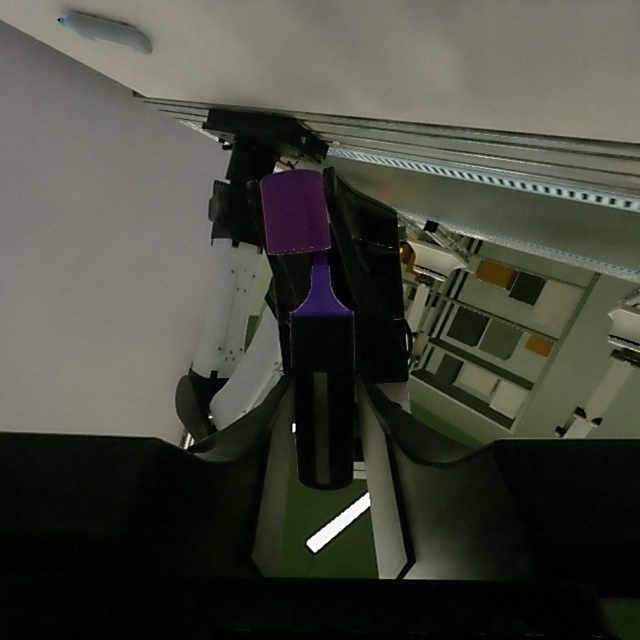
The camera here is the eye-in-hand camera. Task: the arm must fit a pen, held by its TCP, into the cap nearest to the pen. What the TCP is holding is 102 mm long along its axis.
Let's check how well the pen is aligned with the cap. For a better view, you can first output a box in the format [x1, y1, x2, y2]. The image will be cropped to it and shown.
[230, 170, 390, 330]
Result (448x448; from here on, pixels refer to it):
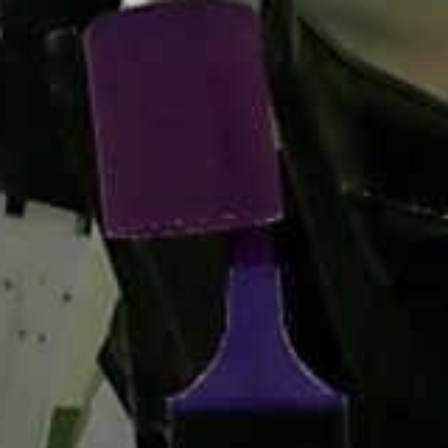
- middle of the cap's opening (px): (194,226)
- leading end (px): (253,225)
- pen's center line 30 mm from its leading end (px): (258,422)
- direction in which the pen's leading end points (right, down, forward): [-0.02, -1.00, -0.04]
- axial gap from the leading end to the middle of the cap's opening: 0.7 mm
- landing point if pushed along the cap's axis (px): (253,220)
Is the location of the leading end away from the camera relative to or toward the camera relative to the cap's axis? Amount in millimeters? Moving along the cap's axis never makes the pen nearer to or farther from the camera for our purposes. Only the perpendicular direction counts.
Can't tell exactly from this view: probably between 4.0 mm toward and 12.0 mm away. I'd look again from closer, or from another side.
